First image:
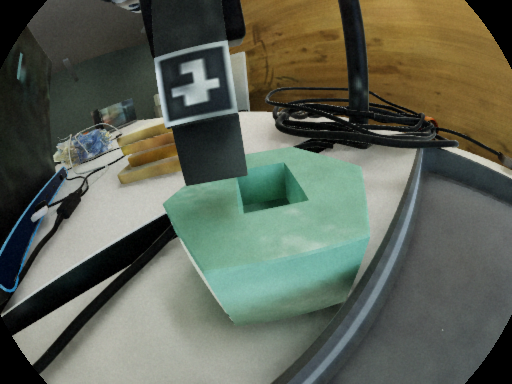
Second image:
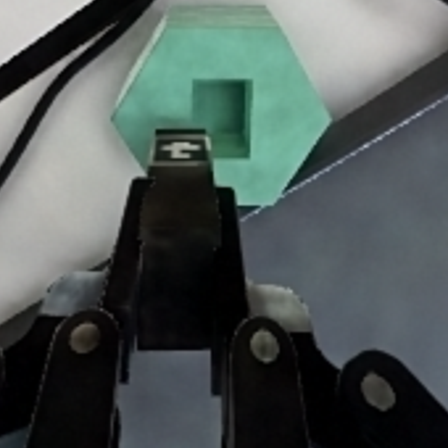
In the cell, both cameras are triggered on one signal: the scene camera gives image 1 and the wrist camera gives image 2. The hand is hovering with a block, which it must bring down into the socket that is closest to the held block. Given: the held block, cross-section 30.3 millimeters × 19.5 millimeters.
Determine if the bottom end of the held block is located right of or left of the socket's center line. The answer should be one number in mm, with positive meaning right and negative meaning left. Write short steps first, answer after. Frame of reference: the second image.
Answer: Leading end at (180, 153), socket at (221, 120)
Gap along the axis ≈ 12.1 mm
Pushed straight in, it lands at (181, 136)
Its miss has a component of 40.7 px left
Scale that way ≈ 2.42 px/mm
Offset = 40.7 / 2.42 = 16.8 mm
=> -16.8
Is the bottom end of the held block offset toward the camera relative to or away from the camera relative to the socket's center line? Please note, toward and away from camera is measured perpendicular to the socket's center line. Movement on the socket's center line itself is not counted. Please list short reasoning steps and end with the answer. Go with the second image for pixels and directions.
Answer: The second image: leading end at (180, 153), socket at (221, 120)
The first image: leading end at (218, 171), socket at (266, 183)
Let g be the gap along the axis, d the offset away from the second image's camera, and s the offset to the right in the second image
s ≈ -16.8 mm
In the second image it looks 10.1 mm out along the axis: 0.48 g + 0.88 d + 0.08 s = 10.1
In the first image it looks 6.3 mm out along the axis: 0.88 g - 0.47 d + 0.07 s = 6.3
Solving: g = 12.0 mm, d = 6.5 mm
=> away
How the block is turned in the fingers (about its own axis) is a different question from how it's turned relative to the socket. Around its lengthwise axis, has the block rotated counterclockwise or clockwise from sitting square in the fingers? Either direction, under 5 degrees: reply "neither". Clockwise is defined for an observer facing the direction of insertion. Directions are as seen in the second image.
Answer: neither
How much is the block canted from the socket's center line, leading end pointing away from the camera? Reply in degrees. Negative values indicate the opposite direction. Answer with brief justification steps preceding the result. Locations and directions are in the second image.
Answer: Leading end at (180, 153)
50 mm back along its center line: (179, 240)
If it were straight, that would be at (175, 259)
The difference has a component of 17.8 px toward the camera
At about 3.24 px/mm, that's 17.8 / 3.24 = 5.5 mm
Its rear end leans asin(5.5 / 50) = 6° that way, so its leading end points away from the camera
=> +6
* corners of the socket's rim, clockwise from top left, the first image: (235, 171), (284, 162), (309, 200), (238, 214)
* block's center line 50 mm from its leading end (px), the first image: (195, 30)
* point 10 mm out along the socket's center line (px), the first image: (263, 160)
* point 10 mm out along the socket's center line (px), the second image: (223, 133)
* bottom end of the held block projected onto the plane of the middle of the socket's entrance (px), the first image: (226, 200)
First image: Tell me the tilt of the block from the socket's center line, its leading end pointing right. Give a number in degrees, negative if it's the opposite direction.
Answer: -1
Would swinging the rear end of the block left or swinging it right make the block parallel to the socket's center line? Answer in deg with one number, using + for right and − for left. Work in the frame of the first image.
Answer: -1
